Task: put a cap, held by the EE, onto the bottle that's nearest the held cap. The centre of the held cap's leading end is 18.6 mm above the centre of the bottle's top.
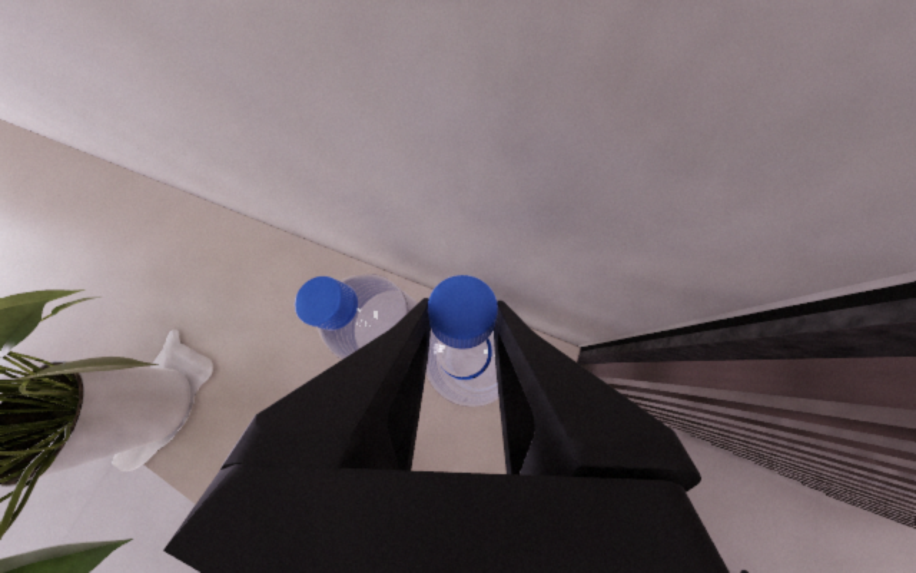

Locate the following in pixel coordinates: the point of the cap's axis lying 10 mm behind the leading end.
(462, 307)

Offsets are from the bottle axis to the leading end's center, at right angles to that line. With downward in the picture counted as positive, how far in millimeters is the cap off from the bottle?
-13.5 mm

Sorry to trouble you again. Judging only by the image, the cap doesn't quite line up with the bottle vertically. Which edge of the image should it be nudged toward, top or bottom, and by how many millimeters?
Bottom, 13.5 mm

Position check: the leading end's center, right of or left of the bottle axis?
right

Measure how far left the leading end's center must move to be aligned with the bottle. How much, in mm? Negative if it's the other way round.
2.5

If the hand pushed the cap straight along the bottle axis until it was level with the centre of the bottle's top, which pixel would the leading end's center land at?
(466, 322)

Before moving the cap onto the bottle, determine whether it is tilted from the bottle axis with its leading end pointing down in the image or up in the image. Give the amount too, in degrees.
12 degrees down

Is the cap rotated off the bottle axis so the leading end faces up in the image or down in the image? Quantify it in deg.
12 degrees down

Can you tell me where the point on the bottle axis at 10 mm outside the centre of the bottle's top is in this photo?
(459, 348)

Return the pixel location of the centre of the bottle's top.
(461, 349)

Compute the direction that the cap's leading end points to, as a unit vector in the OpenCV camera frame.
[0.00, 0.47, 0.88]

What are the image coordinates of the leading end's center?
(462, 316)
